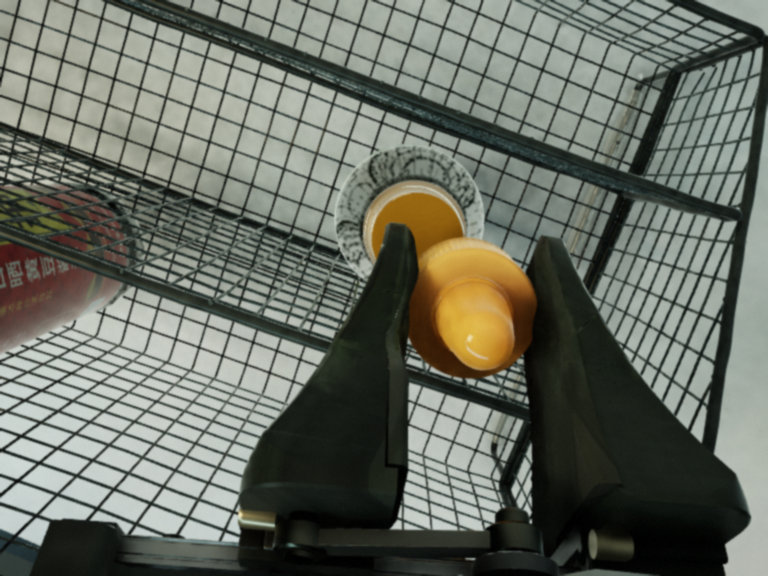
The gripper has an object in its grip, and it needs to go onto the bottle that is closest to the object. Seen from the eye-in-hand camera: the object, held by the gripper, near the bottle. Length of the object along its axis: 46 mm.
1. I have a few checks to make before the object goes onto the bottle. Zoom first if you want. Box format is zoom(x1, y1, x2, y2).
zoom(310, 130, 640, 460)
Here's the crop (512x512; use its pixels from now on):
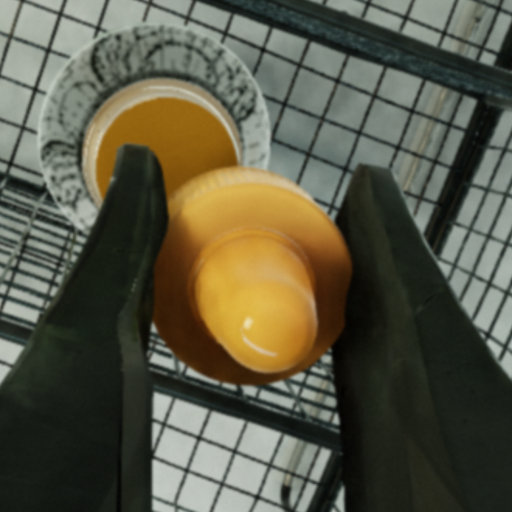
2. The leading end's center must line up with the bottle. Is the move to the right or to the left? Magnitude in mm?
left, 10.7 mm
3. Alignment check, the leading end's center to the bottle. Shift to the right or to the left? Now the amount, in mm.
left, 10.7 mm
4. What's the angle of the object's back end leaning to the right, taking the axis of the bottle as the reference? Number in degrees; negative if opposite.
-1
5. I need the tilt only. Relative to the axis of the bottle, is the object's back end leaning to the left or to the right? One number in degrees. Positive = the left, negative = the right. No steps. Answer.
1
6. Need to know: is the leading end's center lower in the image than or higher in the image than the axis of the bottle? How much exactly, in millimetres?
lower, 12.9 mm
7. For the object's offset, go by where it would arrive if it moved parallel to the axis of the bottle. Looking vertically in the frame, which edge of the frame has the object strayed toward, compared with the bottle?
The bottom edge
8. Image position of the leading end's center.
(238, 262)
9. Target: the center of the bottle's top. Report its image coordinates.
(166, 169)
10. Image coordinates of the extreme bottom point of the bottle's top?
(166, 240)
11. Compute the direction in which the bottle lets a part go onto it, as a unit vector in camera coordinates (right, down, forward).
[0.00, -0.17, 0.99]
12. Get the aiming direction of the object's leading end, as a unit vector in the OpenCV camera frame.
[0.03, -0.17, 0.99]
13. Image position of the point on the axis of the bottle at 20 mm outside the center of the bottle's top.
(172, 181)
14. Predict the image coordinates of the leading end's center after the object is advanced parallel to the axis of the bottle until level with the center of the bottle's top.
(225, 241)
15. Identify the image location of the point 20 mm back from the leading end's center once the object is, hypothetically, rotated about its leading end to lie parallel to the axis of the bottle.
(254, 288)
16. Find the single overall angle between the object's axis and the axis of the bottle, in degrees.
1 deg
